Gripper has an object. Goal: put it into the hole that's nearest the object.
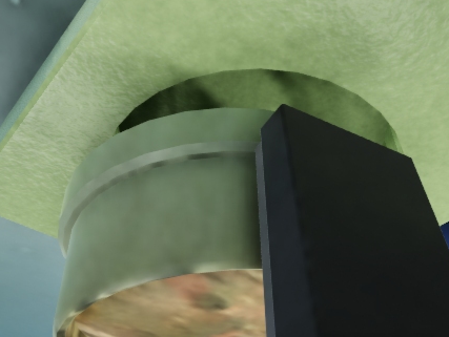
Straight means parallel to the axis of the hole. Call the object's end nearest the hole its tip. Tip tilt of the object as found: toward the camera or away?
As found, the tip is tilted 4° toward the camera.
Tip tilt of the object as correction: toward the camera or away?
As correction, the tip should be tilted 4° away from the camera.
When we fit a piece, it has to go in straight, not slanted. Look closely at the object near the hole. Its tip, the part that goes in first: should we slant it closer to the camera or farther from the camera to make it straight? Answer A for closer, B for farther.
B
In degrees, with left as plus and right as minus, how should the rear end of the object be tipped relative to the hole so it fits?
+4°
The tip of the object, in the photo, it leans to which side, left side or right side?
left
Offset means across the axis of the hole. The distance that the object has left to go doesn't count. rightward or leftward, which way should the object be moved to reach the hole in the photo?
rightward
